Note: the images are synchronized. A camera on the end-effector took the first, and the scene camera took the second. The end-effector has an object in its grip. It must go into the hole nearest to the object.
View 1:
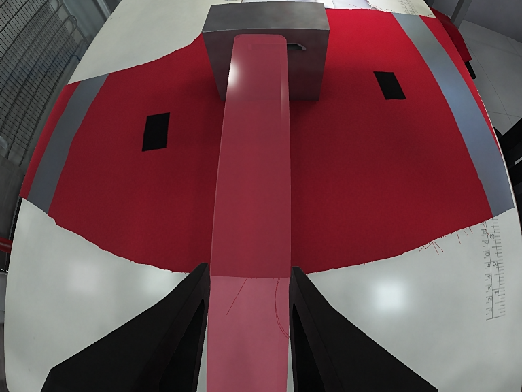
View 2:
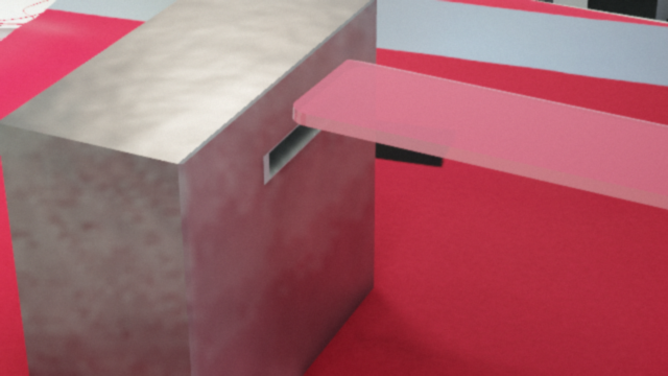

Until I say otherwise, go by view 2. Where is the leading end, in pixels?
[321, 85]
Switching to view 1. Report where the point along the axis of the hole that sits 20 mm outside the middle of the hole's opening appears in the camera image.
[276, 63]
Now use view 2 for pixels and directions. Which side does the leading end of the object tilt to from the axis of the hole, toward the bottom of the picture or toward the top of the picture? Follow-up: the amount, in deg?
1° up
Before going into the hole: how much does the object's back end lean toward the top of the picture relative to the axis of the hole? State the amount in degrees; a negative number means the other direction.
-1
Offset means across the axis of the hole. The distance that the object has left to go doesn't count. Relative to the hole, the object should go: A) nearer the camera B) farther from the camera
B
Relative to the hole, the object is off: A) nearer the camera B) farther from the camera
A
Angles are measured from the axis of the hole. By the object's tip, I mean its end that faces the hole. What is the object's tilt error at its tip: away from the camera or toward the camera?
The tip is off by 2° toward the camera.
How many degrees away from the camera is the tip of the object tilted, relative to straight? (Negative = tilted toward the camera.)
-2°
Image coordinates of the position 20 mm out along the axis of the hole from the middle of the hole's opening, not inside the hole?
[393, 146]
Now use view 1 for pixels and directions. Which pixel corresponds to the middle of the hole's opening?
[277, 46]
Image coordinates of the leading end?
[260, 35]
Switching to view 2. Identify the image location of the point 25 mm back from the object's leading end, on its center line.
[435, 110]
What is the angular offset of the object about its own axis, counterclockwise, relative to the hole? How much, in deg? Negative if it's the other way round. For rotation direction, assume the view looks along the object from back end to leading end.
-3
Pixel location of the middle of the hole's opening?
[309, 128]
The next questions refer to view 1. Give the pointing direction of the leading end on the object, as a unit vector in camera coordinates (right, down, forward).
[0.03, -0.95, 0.32]
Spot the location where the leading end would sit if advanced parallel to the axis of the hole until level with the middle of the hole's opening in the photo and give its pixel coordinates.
[261, 29]
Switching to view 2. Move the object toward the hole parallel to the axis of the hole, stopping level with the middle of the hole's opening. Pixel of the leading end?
[285, 78]
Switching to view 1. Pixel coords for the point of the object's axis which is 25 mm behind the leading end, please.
[259, 59]
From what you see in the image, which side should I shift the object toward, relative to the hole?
The right
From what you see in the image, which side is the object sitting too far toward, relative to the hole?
The left
